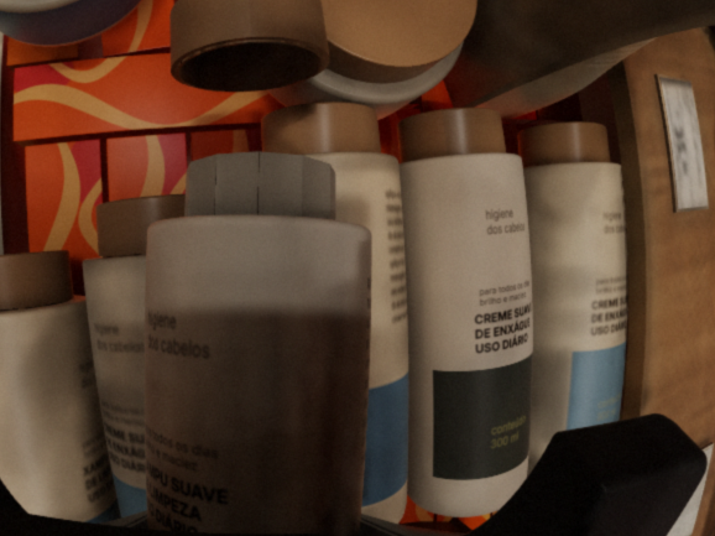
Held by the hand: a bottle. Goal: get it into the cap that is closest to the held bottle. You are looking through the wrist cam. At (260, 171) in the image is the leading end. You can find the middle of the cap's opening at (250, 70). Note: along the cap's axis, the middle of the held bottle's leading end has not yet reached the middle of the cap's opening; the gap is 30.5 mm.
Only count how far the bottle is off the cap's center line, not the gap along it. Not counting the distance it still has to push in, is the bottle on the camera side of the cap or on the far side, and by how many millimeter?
On the camera side, 6 mm.
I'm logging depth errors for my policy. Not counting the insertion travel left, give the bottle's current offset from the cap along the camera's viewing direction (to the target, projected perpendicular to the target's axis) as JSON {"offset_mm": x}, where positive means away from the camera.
{"offset_mm": -6}
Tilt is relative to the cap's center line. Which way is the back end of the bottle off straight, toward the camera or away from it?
Toward the camera, by 5°.
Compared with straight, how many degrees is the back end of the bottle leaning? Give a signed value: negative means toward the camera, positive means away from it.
-5°
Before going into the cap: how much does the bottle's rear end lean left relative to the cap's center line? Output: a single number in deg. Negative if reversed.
6
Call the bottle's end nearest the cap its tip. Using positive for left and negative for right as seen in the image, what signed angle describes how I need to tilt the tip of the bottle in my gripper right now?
6°
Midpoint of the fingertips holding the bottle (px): (248, 523)
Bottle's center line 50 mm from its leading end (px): (256, 361)
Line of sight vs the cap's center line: 71 deg
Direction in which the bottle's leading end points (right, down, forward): [0.02, -1.00, 0.10]
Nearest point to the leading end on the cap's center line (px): (258, 174)
